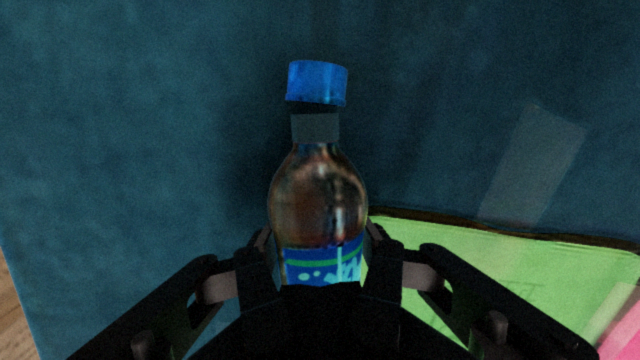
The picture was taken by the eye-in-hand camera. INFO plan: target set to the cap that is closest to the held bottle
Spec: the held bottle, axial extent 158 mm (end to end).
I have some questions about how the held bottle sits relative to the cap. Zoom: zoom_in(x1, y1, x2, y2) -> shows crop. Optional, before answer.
zoom_in(220, 40, 410, 230)
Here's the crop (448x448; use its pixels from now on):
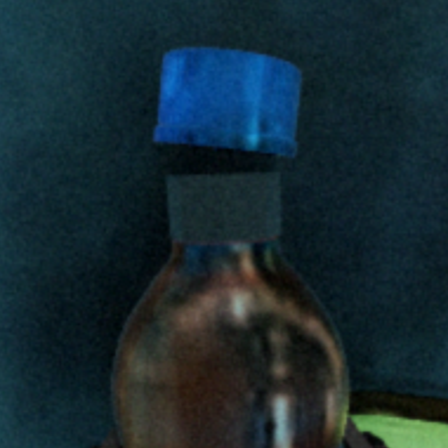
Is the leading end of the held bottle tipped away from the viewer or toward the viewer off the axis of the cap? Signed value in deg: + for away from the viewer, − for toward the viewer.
+1
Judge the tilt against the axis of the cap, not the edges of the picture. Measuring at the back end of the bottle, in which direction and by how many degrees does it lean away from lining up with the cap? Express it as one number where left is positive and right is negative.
-7°
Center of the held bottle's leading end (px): x=223, y=174
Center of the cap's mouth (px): x=225, y=149
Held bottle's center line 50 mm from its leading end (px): x=230, y=378
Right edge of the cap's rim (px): x=286, y=155
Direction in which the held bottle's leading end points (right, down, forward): [-0.03, -0.95, -0.30]
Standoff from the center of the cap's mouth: 5.3 mm
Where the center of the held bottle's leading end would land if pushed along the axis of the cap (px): x=225, y=149
